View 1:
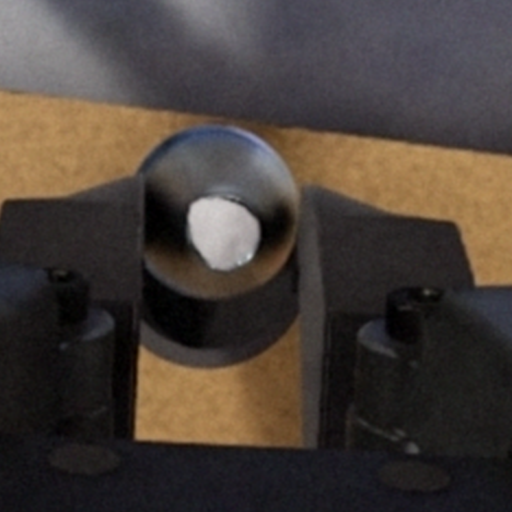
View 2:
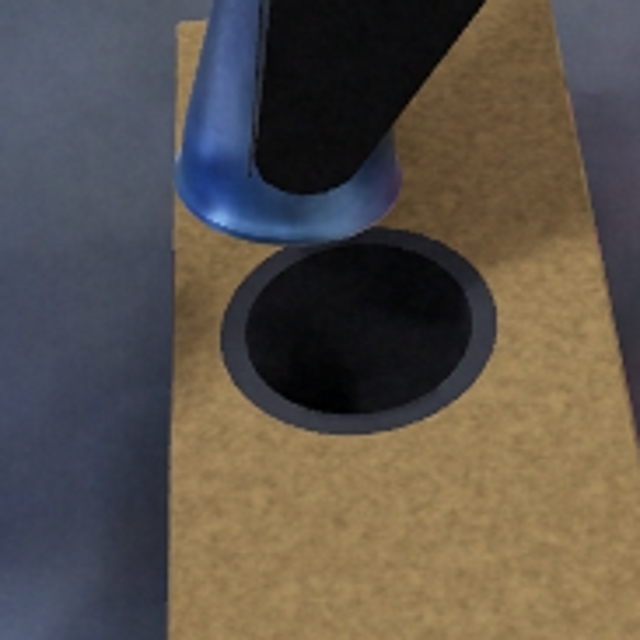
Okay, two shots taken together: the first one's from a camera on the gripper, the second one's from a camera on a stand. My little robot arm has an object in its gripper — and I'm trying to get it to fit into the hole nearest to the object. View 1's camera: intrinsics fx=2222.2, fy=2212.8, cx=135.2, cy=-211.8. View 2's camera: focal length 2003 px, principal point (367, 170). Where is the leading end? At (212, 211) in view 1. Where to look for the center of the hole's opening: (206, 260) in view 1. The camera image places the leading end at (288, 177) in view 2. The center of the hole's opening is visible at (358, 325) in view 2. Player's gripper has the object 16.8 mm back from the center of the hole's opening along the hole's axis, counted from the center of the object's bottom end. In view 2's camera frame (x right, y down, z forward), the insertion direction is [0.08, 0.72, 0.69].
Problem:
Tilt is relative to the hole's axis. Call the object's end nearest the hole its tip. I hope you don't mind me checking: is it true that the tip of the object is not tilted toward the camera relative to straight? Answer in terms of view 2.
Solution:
No
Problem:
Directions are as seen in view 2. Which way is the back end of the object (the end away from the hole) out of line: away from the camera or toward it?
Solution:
Away from the camera
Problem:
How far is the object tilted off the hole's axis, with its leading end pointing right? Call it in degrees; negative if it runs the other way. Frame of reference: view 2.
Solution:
-8
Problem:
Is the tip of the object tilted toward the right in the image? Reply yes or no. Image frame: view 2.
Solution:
no
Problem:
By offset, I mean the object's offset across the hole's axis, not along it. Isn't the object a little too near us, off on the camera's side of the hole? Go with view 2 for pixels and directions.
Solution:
No
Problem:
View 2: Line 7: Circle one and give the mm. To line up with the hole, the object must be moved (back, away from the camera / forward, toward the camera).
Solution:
Forward, toward the camera, 1.9 mm
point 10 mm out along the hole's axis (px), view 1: (197, 253)
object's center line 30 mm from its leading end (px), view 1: (224, 232)
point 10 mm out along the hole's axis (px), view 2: (348, 245)
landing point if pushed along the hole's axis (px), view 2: (309, 316)
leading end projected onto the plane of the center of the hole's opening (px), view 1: (225, 225)
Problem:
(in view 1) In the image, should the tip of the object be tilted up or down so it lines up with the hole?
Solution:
down
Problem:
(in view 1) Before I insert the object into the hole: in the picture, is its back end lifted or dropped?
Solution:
Dropped
